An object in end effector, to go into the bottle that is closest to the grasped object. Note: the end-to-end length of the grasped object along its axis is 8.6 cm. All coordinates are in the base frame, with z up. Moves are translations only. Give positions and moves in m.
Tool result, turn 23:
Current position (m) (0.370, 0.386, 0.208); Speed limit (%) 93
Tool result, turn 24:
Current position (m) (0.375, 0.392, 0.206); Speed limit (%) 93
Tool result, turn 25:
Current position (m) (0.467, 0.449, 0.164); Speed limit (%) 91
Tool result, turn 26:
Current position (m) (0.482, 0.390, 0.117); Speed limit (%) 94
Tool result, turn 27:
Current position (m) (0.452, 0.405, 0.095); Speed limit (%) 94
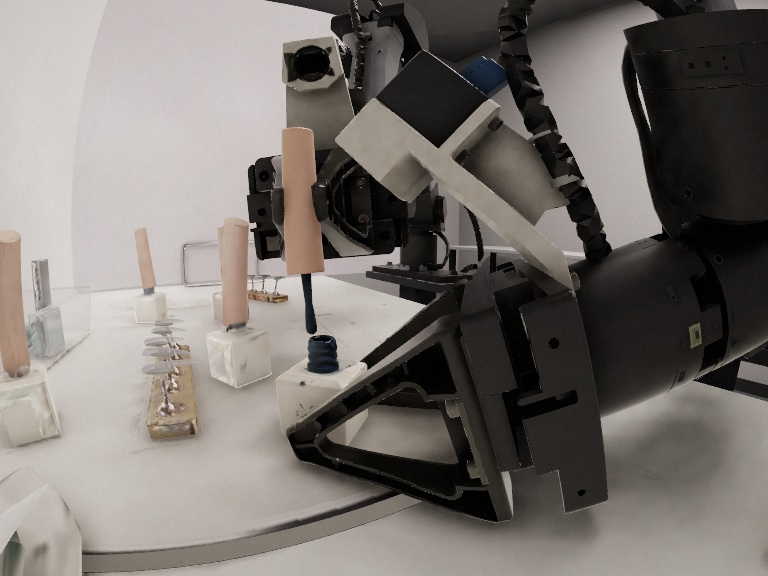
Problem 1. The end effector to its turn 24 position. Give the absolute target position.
(0.375, 0.392, 0.206)
